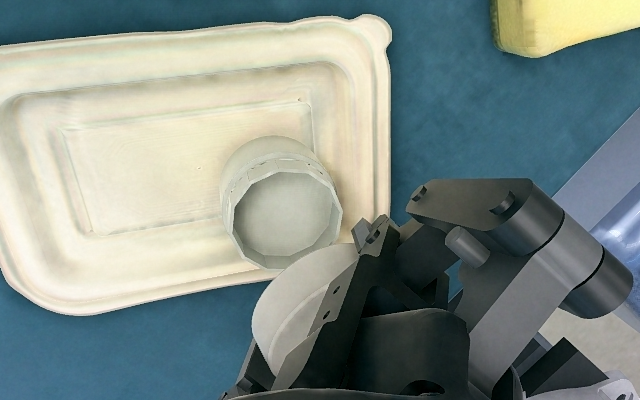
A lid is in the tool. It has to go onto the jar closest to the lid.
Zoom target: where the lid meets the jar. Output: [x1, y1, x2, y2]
[150, 60, 490, 400]
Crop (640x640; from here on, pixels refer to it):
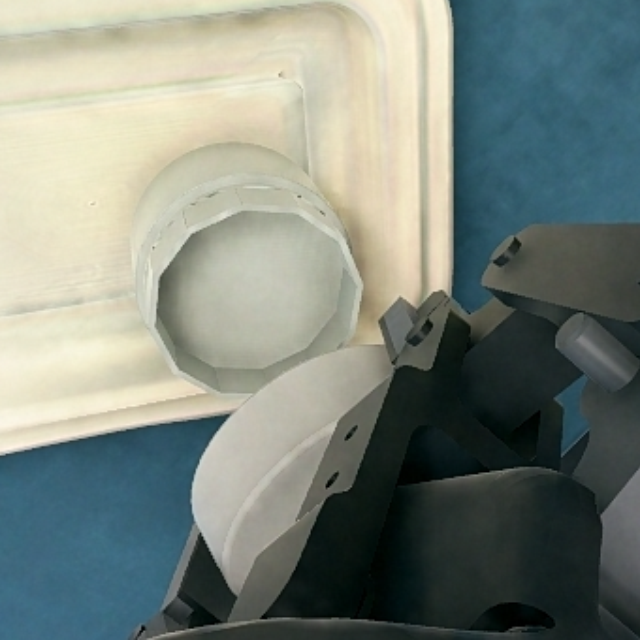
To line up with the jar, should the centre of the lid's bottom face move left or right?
Left
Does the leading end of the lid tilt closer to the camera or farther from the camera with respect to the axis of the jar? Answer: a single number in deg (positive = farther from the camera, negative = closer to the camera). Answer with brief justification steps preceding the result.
If it were straight, the lid would be seen about 37° from end-on
It's seen about 56° from end-on
Its back end leans 56 - 37 = 19° farther from the camera, so its leading end points closer to the camera
Final answer: -19
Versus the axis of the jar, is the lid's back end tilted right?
Yes
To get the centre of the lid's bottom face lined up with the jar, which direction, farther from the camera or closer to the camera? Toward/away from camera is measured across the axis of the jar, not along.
Closer
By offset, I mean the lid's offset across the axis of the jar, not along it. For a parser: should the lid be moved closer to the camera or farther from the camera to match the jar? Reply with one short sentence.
It should be moved closer to the camera.
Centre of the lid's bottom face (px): [317, 450]
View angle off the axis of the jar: 27 deg
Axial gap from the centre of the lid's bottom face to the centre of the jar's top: 29.5 mm
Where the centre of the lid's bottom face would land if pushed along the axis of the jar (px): [288, 376]
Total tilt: 21 deg
